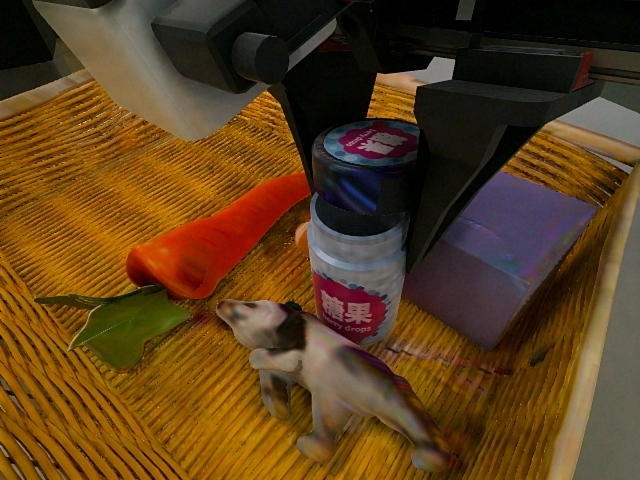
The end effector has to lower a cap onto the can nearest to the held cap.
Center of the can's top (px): [359, 204]
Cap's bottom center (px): [374, 180]
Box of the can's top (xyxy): [310, 175, 410, 240]
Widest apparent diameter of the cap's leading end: 124 px
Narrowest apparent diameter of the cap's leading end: 63 px
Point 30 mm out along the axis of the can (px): [362, 136]
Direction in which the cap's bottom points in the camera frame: [0.05, 0.77, 0.63]
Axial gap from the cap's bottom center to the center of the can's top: 4.6 mm
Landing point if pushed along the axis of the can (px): [373, 189]
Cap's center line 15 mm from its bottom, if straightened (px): [376, 148]

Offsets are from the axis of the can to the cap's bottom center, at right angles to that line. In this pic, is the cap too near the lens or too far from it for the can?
Too far

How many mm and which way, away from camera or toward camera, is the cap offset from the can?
9.9 mm away from the camera.

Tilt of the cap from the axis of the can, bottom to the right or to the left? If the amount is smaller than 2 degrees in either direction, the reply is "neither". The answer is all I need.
neither

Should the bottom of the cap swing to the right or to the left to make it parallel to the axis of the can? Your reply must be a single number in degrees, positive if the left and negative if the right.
+1

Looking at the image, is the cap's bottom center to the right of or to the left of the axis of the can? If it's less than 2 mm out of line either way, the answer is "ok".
Right

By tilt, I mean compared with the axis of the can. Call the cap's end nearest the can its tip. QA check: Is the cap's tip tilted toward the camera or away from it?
The tip is tilted 6° toward the camera.
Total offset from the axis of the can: 11.2 mm
